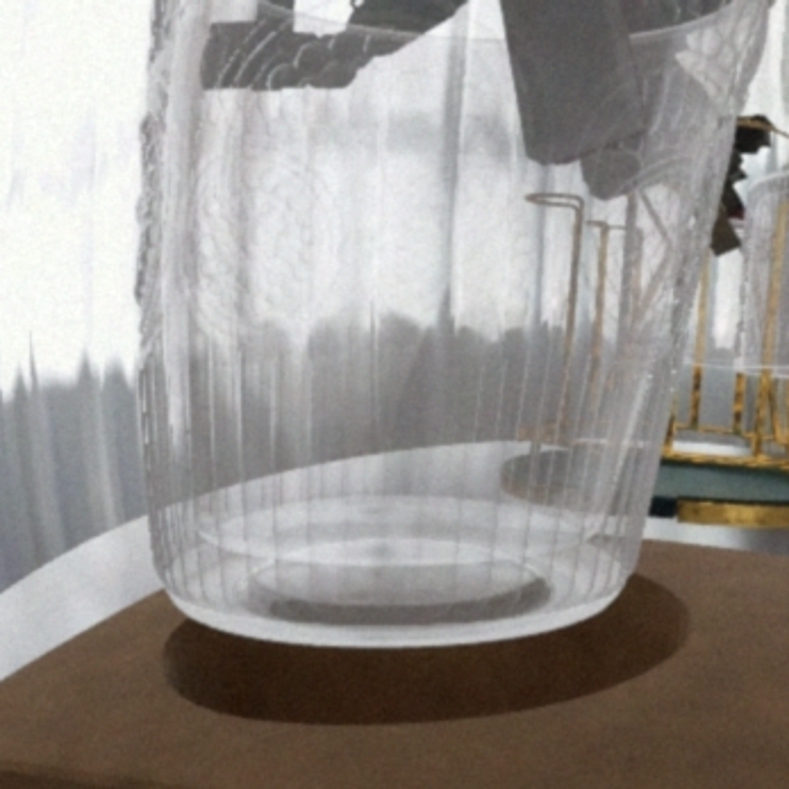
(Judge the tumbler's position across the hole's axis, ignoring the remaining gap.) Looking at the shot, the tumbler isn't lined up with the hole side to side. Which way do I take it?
Right
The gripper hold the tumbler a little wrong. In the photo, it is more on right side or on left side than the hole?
Left side
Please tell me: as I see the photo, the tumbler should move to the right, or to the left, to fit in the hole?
To the right
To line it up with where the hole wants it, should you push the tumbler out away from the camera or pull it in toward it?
Pull in
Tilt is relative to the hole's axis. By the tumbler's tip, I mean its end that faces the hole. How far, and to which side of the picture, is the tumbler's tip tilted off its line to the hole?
5° to the left
